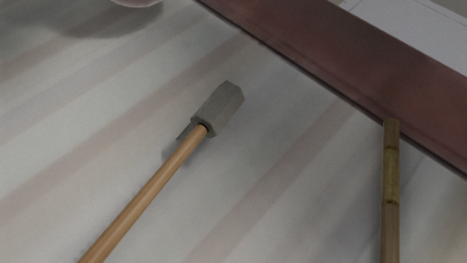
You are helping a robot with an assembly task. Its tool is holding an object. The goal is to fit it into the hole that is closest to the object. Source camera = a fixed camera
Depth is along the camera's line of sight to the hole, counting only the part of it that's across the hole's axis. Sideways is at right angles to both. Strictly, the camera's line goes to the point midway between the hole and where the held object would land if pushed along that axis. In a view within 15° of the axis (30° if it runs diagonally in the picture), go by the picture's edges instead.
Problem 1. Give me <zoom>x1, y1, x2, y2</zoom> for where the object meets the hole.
<zoom>140, 100, 240, 200</zoom>
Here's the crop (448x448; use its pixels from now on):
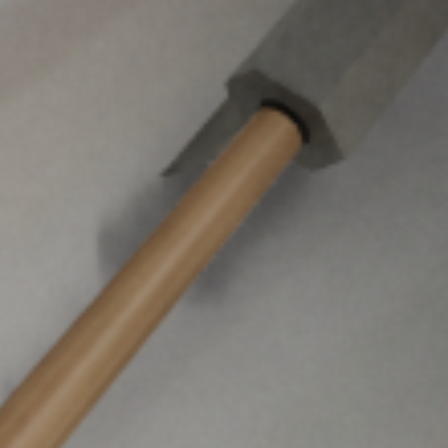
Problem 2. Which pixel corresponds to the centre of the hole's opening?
(284, 122)
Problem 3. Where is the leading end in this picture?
(281, 126)
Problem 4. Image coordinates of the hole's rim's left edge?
(259, 102)
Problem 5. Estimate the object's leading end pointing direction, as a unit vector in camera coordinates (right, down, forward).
[0.51, -0.67, 0.54]
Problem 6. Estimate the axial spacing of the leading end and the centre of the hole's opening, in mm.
1.4 mm
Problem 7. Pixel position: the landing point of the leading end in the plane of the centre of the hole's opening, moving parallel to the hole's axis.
(289, 117)
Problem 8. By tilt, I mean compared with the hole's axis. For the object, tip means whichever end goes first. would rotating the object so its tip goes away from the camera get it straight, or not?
no
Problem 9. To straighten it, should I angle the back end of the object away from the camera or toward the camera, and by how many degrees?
Away from the camera, 4 degrees
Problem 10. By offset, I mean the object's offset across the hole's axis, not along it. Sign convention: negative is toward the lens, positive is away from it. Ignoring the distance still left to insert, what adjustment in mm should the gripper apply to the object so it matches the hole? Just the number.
1.5
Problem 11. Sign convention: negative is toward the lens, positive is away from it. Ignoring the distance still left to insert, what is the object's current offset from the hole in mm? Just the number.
-1.5
